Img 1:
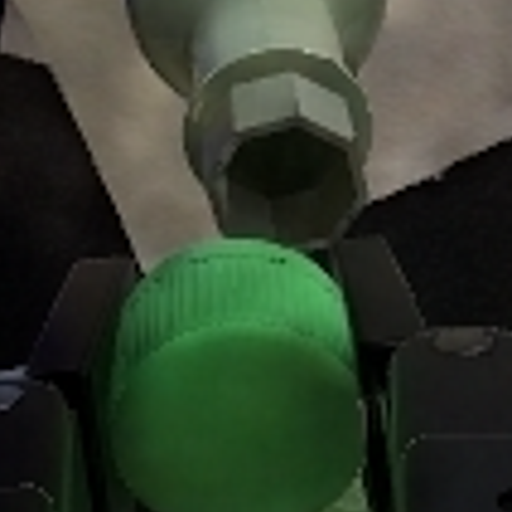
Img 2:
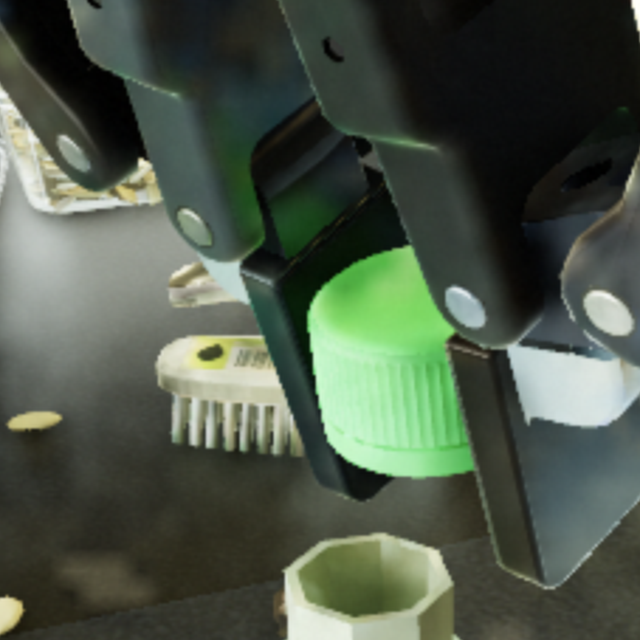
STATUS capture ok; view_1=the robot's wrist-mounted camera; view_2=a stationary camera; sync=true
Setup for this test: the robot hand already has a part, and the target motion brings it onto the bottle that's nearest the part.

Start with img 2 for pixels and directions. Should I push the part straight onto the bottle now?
No. Swing the part's back end 5.6 degrees to the right and 4.8 degrees away from the viewer, pivoting on its leading end. Move the part 8 mm to the left and 2 mm away from the viewer. Then push it straight on.
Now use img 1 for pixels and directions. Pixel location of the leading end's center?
[235, 345]
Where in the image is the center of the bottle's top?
[287, 189]
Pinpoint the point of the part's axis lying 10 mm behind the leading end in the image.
[239, 401]
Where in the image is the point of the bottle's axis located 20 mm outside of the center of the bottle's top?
[299, 287]
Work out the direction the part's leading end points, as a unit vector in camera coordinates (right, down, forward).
[-0.02, -0.38, 0.92]
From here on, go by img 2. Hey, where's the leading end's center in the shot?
[436, 413]
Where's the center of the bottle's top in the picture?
[366, 576]
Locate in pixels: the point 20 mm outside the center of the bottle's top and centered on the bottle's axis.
[363, 434]
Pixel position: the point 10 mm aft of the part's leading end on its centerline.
[428, 338]
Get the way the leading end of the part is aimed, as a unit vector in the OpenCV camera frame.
[0.14, 0.79, 0.59]
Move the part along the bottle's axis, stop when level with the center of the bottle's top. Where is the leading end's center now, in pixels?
[435, 583]
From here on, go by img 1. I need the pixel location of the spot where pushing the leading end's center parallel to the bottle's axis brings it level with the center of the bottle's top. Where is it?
[231, 224]
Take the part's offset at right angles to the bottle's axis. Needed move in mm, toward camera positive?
4 mm
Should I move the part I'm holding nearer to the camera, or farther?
I should move it nearer.
